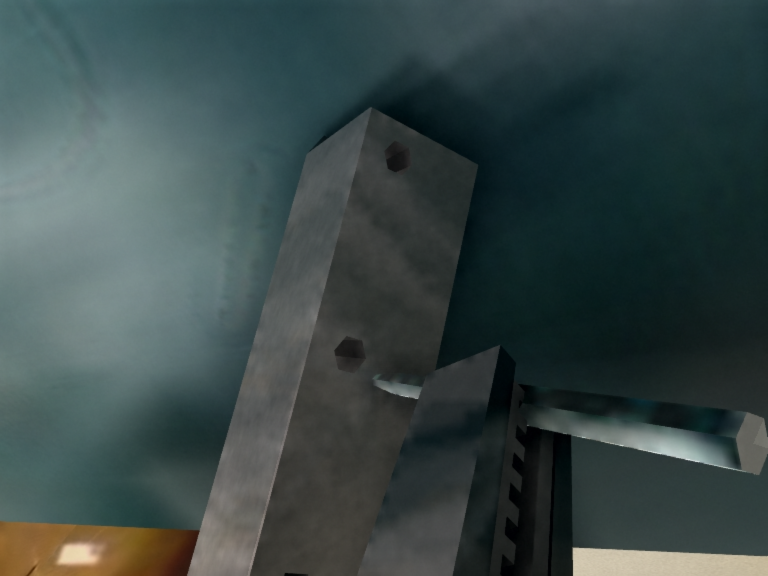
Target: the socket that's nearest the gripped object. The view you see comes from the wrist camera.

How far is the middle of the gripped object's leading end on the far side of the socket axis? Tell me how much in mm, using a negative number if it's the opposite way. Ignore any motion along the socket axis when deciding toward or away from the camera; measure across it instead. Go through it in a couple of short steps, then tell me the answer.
Leading end at (377, 380), socket at (350, 354)
Gap along the axis ≈ 1.6 mm
Pushed straight in, it lands at (373, 379)
Its miss has a component of 26.1 px away from the camera
Scale that way ≈ 4.5 px/mm
Offset = 26.1 / 4.5 = 5.8 mm
So: 5.8

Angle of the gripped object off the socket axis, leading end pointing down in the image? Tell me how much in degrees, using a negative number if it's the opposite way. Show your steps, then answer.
Leading end at (377, 380)
50 mm back along its center line: (591, 415)
If it were straight, that would be at (591, 415)
The difference has a component of 0.7 px up in the image
At about 8.82 px/mm, that's 0.7 / 8.82 = 0.1 mm
Its tail end leans asin(0.1 / 50) = 0° that way
So: 0
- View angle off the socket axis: 27°
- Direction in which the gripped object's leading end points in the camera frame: [-0.51, 0.07, 0.86]
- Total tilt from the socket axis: 0°
